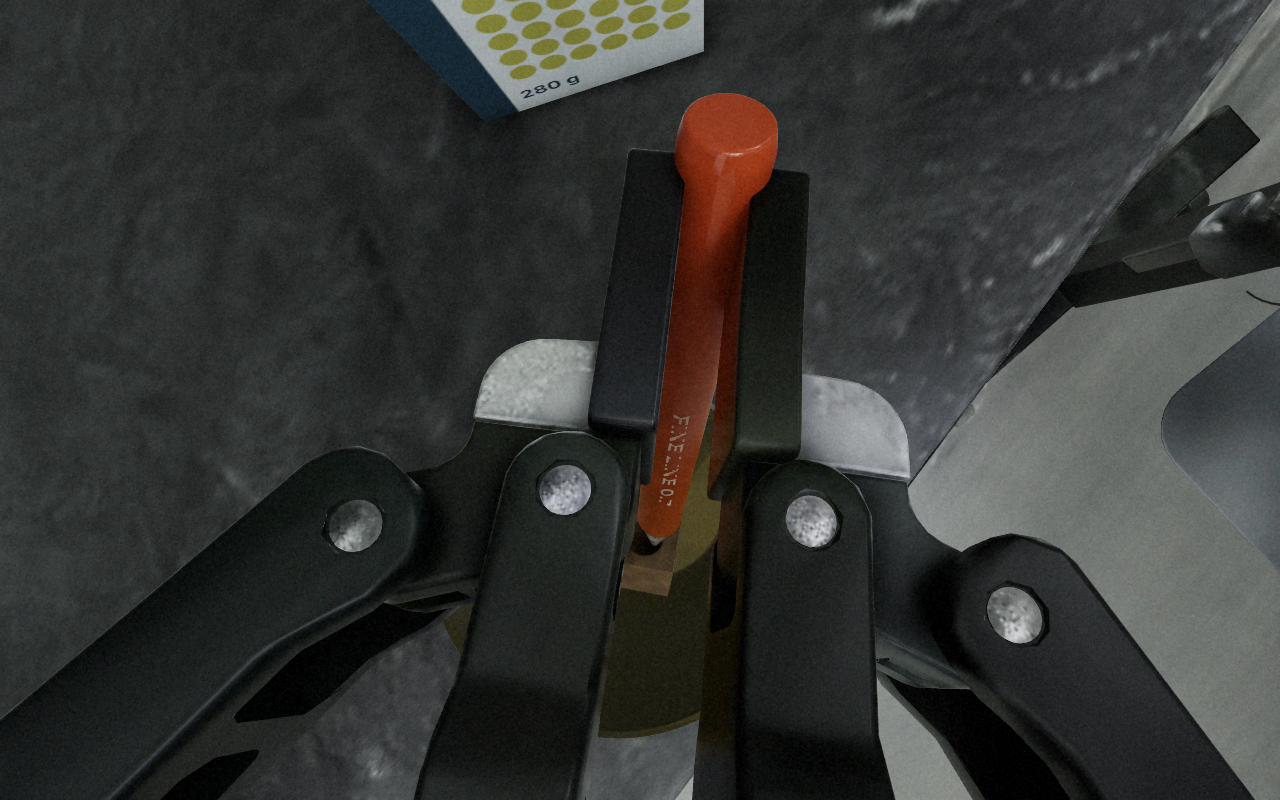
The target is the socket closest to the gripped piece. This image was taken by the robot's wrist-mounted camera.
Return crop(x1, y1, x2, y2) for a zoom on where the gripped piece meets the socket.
crop(590, 490, 700, 600)
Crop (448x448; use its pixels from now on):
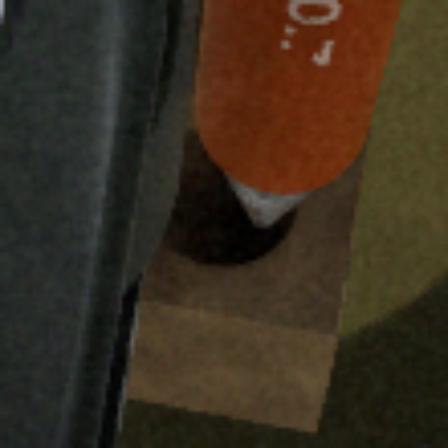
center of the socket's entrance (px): [220, 191]
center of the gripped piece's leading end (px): [262, 218]
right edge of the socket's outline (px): [299, 203]
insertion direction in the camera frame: [-0.05, 0.58, 0.81]
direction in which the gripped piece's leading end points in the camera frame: [-0.04, 0.51, 0.86]
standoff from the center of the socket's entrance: 1.1 mm
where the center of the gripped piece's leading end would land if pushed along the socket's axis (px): [261, 224]
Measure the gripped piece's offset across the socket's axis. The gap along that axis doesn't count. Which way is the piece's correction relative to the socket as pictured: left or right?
Left
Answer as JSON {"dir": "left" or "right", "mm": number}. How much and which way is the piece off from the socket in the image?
{"dir": "right", "mm": 3.4}
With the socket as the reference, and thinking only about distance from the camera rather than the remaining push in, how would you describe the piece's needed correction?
Further from the camera
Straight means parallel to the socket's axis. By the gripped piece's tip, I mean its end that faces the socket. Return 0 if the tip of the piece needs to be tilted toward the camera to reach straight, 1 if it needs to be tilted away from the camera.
0
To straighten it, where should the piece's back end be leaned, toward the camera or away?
It should be leaned away from the camera.
